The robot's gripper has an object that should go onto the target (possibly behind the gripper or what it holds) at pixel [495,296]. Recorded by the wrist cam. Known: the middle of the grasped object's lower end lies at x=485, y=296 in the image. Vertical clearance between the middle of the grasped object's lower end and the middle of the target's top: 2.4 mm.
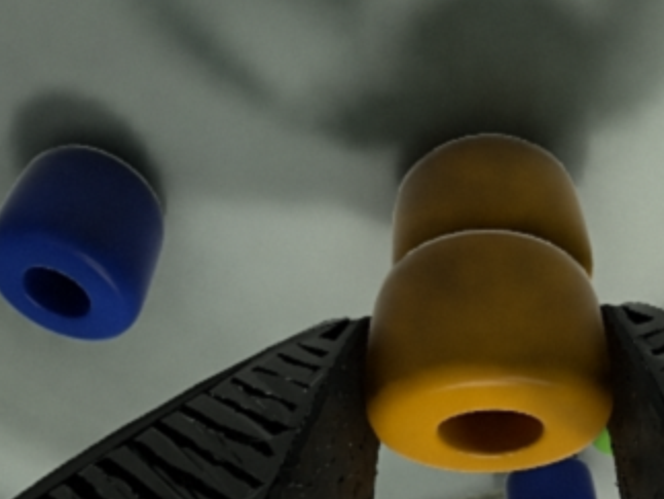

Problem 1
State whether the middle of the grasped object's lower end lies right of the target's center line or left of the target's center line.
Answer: left

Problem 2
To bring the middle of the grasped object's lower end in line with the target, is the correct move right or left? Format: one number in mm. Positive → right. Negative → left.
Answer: +1.3

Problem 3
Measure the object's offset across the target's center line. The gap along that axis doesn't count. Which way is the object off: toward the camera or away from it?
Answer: Toward the camera, 3.2 mm.

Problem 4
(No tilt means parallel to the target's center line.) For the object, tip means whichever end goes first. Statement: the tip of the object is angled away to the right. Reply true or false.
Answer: true

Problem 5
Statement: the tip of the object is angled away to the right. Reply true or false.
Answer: true
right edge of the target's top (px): x=592, y=285
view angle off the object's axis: 52°
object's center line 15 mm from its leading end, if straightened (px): x=497, y=401
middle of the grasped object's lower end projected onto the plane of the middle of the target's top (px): x=484, y=281
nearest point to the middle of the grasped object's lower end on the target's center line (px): x=497, y=310
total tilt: 3°
